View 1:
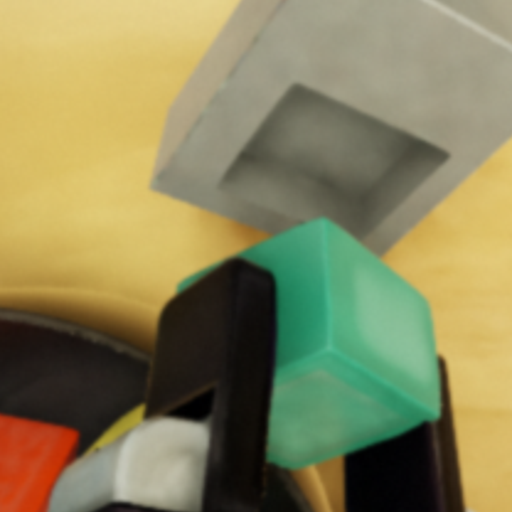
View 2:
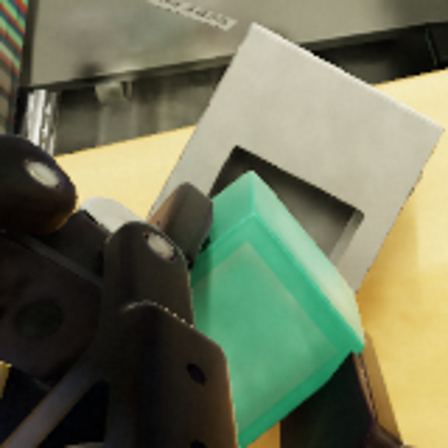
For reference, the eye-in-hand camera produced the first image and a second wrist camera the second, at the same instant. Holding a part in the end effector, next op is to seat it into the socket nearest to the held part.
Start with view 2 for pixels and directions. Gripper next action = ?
Tilt the part's rear end 3° toward the camera, pivoting on its leading end. Roll it 23° counterclockwise, as seen from its rear end. Move the part 0.4 cm right and 0.1 cm away from the camera. Then guide it straight in.

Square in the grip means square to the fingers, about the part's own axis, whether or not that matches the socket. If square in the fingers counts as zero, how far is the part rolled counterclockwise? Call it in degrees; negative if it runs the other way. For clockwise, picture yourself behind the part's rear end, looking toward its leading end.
-10
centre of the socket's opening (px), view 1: (331, 170)
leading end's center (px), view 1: (306, 290)
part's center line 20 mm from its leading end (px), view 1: (305, 395)
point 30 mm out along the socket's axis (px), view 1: (329, 286)
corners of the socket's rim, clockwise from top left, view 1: (295, 79), (453, 154), (359, 244), (211, 186)
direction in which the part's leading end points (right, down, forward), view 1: [-0.07, -0.71, 0.70]
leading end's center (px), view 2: (243, 277)
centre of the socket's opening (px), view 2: (267, 239)
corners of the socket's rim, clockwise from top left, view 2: (235, 142), (366, 213), (299, 336), (167, 266)
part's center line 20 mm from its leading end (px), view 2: (238, 321)
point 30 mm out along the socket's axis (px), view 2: (262, 281)
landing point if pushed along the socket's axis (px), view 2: (251, 232)
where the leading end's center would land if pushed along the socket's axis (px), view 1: (312, 163)
